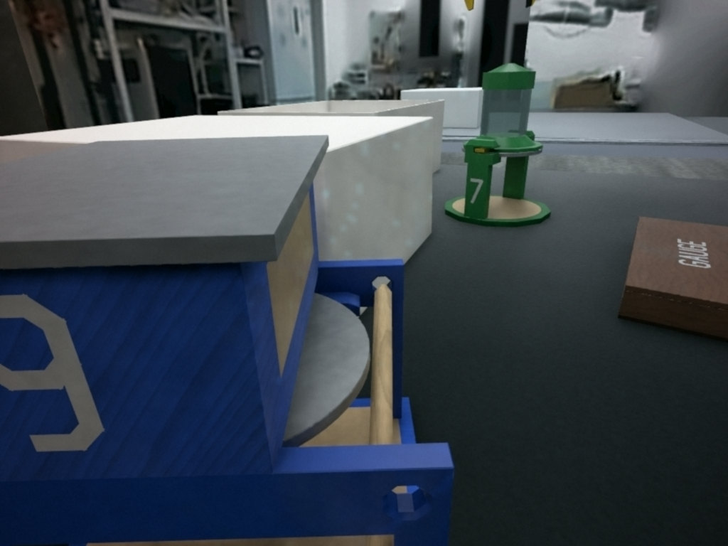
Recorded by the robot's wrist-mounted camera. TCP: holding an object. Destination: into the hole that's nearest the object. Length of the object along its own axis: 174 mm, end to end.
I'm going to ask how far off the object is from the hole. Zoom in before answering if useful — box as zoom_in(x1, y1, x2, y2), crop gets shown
zoom_in(340, 240, 440, 340)
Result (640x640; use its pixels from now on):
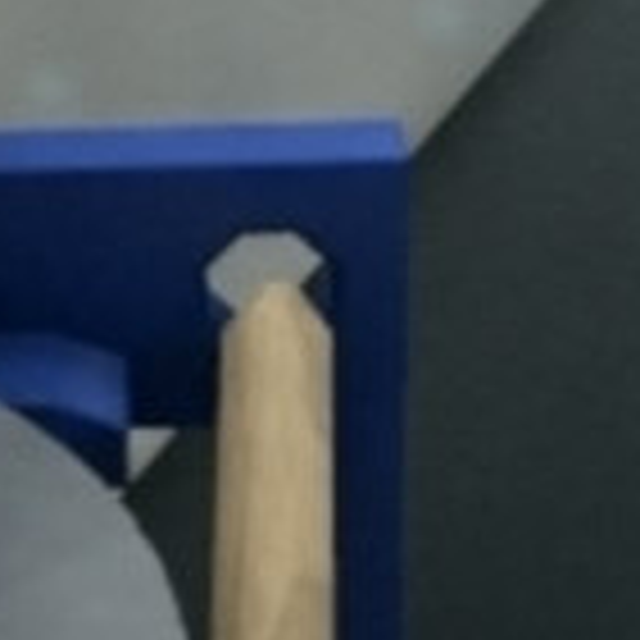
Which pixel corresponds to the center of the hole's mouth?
(269, 296)
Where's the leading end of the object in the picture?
(277, 296)
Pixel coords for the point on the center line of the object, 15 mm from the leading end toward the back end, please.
(275, 432)
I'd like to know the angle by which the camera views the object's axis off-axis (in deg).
40.8
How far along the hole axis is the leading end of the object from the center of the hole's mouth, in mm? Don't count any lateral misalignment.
2.6 mm
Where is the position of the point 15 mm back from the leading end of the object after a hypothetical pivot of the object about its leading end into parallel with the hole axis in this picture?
(288, 390)
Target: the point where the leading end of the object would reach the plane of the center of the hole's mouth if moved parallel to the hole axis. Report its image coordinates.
(275, 281)
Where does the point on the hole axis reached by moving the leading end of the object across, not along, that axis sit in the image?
(271, 311)
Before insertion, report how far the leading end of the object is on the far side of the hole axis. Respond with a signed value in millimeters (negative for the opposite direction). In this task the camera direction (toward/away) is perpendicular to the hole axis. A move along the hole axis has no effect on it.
-1.2
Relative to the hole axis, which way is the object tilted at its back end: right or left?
Left
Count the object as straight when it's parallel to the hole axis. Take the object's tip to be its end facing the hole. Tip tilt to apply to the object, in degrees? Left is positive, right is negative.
+5.0°
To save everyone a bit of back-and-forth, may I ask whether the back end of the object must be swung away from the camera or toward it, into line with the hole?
Toward
